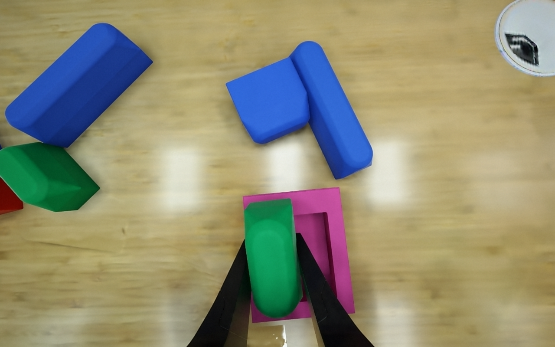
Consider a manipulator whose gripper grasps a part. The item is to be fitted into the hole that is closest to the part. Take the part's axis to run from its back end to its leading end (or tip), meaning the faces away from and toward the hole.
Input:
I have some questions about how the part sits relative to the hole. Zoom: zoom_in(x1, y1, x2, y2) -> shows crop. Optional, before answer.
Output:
zoom_in(170, 157, 360, 347)
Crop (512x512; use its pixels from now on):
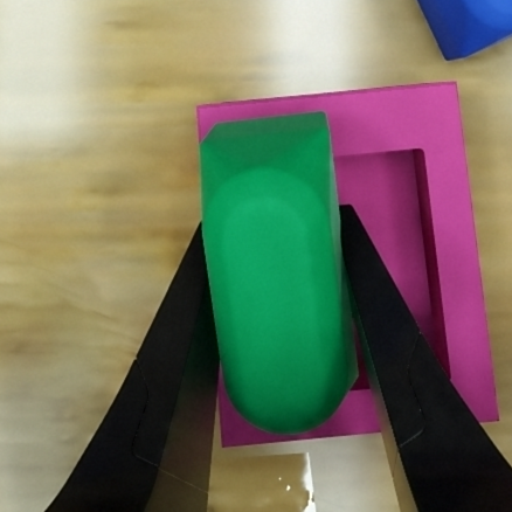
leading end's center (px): (283,227)
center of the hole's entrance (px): (379,267)
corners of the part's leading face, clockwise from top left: (212,123), (326,110), (352,330), (242,340)
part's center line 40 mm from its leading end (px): (274,317)
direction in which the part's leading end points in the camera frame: [0.03, -0.08, 1.00]
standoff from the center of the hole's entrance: 7.4 mm
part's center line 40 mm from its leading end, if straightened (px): (279,281)
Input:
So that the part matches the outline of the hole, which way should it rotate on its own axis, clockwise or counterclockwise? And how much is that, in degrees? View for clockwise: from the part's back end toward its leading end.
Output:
clockwise, 1 deg
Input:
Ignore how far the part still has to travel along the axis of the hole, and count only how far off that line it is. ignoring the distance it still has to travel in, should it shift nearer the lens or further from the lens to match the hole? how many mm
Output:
further from the lens, 19.7 mm
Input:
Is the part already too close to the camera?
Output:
Yes
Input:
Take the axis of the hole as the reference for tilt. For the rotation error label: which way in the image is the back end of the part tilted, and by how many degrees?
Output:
Left, 4°
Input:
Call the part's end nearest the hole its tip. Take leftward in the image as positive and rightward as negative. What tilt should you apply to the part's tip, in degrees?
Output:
4°
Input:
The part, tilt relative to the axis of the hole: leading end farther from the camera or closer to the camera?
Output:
closer
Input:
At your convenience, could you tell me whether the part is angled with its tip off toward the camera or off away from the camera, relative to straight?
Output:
Toward
